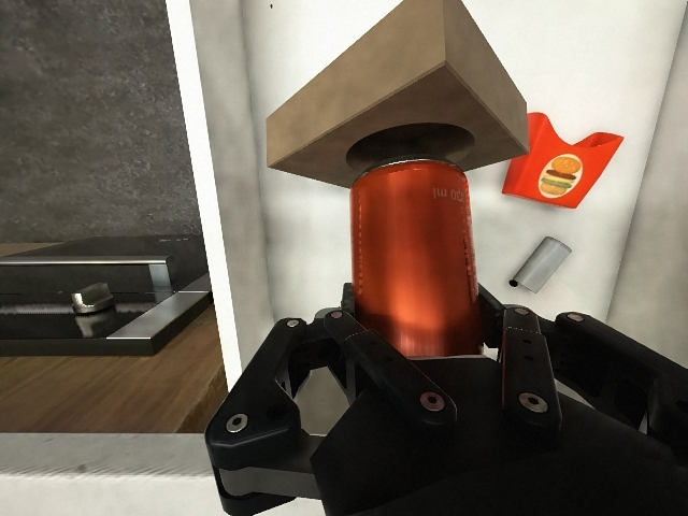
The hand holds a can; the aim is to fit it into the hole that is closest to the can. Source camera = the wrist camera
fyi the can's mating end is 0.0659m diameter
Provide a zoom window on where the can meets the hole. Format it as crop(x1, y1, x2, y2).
crop(230, 70, 620, 460)
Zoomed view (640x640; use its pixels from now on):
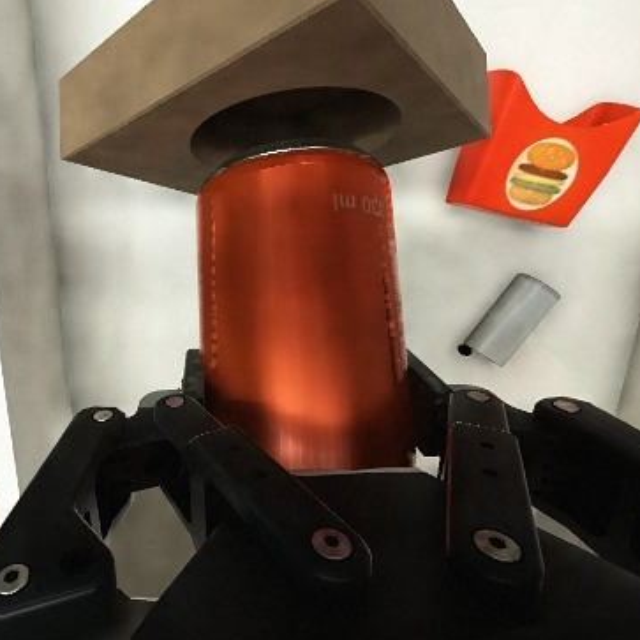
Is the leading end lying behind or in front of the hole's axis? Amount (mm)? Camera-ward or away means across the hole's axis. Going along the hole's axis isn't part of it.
behind, 12 mm
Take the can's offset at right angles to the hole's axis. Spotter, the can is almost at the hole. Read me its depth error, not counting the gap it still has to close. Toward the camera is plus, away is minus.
-12 mm
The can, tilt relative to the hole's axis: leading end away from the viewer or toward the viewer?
away
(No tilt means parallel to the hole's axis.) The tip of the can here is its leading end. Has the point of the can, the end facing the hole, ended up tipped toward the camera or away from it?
Away from it
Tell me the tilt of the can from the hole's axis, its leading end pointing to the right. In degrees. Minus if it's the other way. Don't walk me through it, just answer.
-1
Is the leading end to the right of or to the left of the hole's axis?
left
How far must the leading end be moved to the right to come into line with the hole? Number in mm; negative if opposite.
2
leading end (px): (286, 174)
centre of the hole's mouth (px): (290, 140)
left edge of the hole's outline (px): (192, 153)
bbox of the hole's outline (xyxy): [189, 86, 401, 175]
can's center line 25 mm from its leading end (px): (291, 242)
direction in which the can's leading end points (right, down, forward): [-0.03, -0.99, 0.14]
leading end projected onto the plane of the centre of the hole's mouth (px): (285, 155)
